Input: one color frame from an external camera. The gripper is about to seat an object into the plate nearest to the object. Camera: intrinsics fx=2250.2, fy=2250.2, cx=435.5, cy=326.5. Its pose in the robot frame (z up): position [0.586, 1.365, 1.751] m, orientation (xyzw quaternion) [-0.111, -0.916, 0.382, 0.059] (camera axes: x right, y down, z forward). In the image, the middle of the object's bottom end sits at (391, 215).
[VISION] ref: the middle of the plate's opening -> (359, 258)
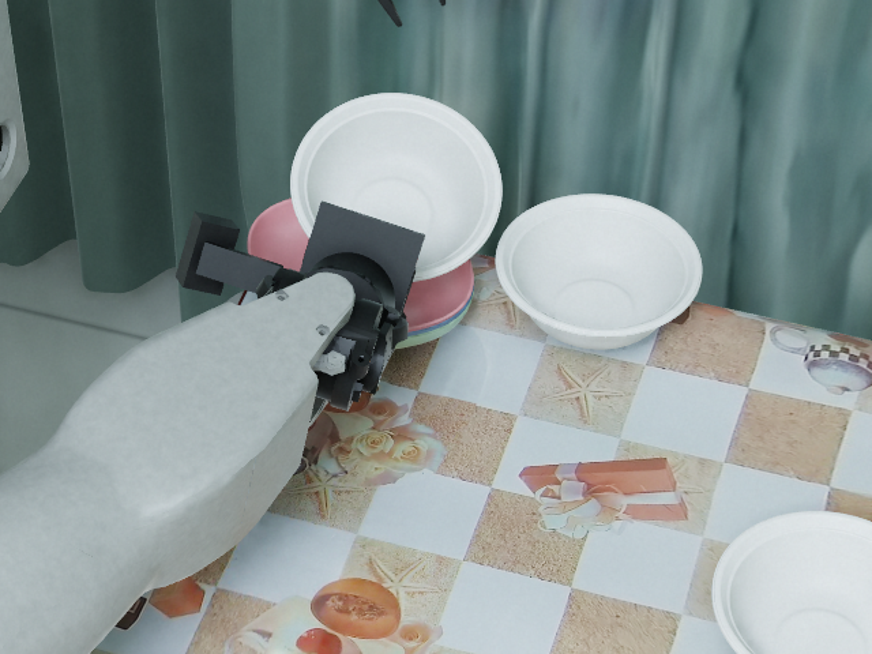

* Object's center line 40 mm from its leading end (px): (395, 187)
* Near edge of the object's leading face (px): (389, 268)
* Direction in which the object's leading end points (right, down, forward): [-0.10, 0.42, 0.90]
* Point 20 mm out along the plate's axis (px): (359, 236)
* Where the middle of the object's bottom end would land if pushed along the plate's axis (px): (390, 247)
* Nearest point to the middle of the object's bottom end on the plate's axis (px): (359, 226)

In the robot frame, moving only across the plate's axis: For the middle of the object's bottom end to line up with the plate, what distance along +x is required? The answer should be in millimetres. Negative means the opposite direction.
22.8

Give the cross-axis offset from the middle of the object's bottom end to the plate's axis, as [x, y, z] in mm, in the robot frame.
[22.8, 5.9, 0.0]

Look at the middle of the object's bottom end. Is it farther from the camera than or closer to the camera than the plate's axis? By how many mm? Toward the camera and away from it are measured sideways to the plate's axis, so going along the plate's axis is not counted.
Farther, 11.0 mm

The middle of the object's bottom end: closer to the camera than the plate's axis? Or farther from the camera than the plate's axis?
Farther

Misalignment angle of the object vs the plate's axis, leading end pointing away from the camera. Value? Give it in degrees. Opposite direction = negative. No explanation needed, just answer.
21

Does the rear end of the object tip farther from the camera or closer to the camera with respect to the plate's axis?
Closer

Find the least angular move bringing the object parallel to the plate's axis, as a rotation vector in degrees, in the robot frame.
[21, -1, 0]

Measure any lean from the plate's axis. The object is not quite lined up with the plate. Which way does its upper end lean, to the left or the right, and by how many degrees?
To the right, 4°

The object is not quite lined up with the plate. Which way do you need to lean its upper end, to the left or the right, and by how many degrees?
To the left, 4°
